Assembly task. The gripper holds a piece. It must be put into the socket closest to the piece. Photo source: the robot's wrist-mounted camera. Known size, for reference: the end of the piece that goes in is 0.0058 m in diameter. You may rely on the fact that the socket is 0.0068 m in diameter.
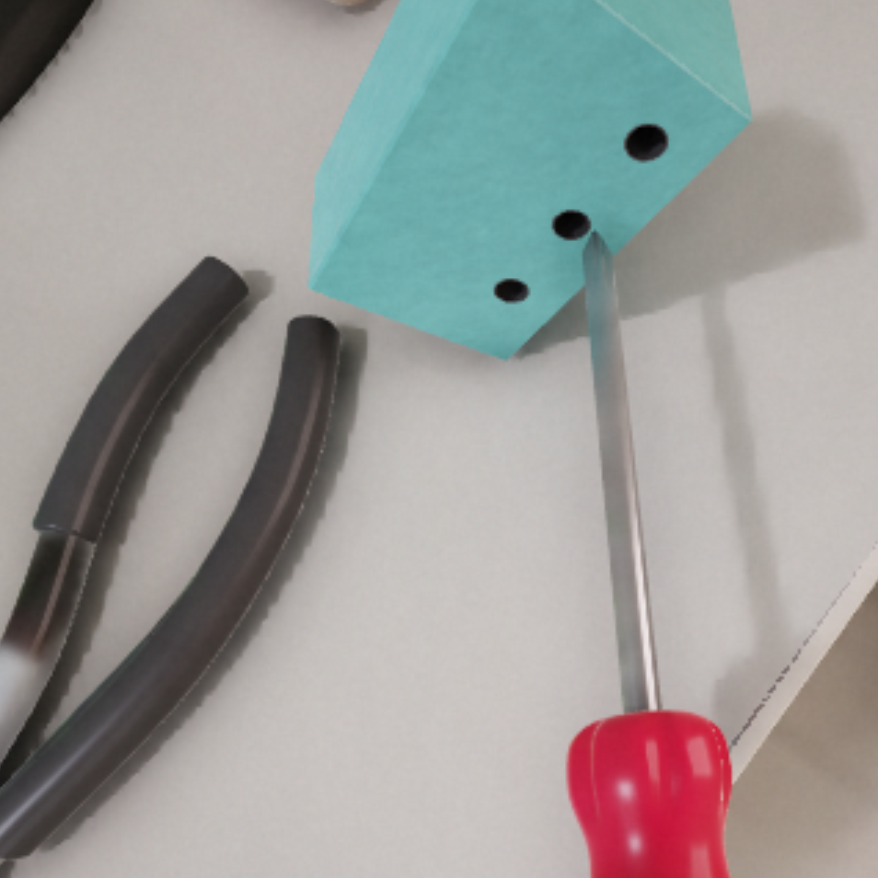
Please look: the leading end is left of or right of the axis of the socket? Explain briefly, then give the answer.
Leading end at (595, 233), socket at (571, 225)
Gap along the axis ≈ 2.4 mm
Pushed straight in, it lands at (594, 223)
Its miss has a component of 22.9 px right
Scale that way ≈ 5.21 px/mm
Offset = 22.9 / 5.21 = 4.4 mm
So: Right
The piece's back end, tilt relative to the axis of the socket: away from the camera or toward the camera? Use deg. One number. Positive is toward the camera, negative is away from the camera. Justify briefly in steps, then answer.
Leading end at (595, 233)
50 mm back along its center line: (617, 464)
If it were straight, that would be at (616, 467)
The difference has a component of 3.1 px toward the camera
At about 2.73 px/mm, that's 3.1 / 2.73 = 1.1 mm
Its back end leans asin(1.1 / 50) = 1° that way, so its leading end points away from the camera
So: +1
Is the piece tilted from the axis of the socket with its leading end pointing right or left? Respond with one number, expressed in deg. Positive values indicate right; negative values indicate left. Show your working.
Leading end at (595, 233)
50 mm back along its center line: (617, 464)
If it were straight, that would be at (616, 467)
The difference has a component of 1.2 px right
At about 5.96 px/mm, that's 1.2 / 5.96 = 0.2 mm
Its back end leans asin(0.2 / 50) = 0° that way
So: 0
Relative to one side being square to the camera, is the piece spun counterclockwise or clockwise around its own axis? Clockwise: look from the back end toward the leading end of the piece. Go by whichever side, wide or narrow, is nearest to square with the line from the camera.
Counterclockwise
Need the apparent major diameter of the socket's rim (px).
36
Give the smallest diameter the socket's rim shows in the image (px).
27
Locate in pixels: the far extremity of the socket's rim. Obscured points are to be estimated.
(572, 238)
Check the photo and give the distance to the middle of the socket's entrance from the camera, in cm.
15.6 cm
